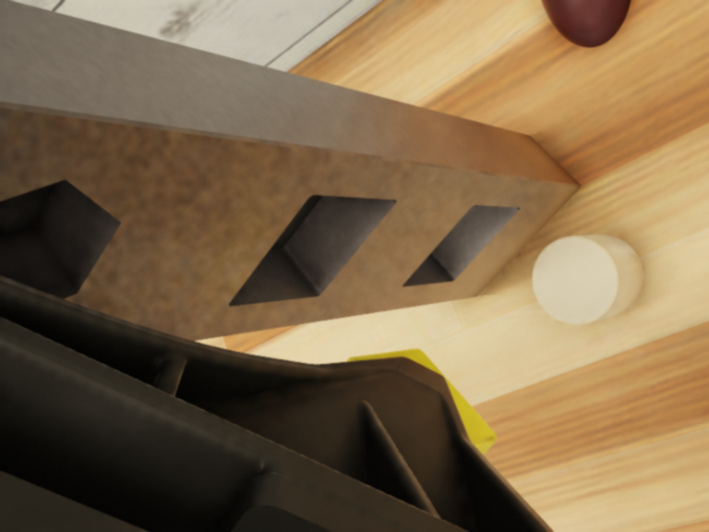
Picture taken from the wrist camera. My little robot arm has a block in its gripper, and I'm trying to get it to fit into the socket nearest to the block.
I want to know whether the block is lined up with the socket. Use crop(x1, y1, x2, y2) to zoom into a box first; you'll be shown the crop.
crop(60, 92, 500, 532)
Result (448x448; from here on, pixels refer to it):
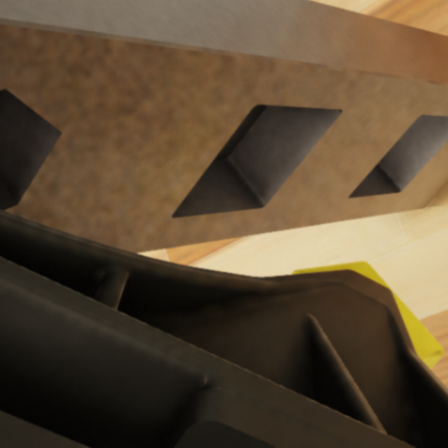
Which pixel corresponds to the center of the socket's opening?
x=260, y=162
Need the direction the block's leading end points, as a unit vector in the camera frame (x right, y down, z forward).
[-0.57, -0.66, 0.49]
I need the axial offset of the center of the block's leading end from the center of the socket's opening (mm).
29.2 mm
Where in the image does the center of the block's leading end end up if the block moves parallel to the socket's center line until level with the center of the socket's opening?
x=228, y=214
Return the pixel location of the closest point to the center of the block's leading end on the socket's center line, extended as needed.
x=335, y=256
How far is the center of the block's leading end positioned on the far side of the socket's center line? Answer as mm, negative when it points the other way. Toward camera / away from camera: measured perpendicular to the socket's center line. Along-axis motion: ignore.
12.9
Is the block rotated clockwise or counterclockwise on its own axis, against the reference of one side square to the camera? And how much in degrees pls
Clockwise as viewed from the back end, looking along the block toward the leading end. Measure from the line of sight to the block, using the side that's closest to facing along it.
counterclockwise, 33.7°
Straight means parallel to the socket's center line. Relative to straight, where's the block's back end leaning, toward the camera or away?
It's leaning toward the camera.
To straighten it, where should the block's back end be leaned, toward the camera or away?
It should be leaned away from the camera.
